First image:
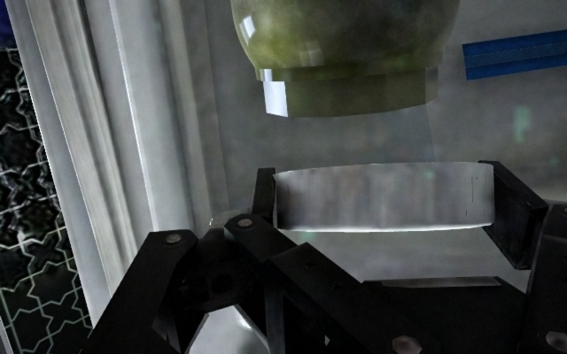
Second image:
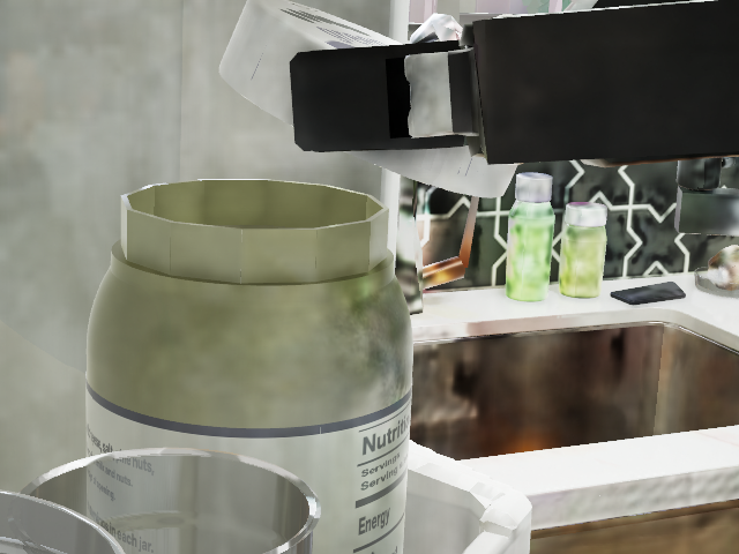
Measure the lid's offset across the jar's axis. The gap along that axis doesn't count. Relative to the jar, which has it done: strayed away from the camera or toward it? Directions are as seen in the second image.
toward

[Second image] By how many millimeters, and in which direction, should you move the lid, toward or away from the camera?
14 mm away from the camera

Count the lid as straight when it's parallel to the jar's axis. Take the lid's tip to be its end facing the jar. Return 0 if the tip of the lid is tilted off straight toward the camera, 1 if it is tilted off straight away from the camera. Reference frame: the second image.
1

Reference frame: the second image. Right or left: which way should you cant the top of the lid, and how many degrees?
Left, 21 degrees

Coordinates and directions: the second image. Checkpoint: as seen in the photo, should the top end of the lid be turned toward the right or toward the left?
left

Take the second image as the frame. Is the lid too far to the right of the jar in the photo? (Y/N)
Y
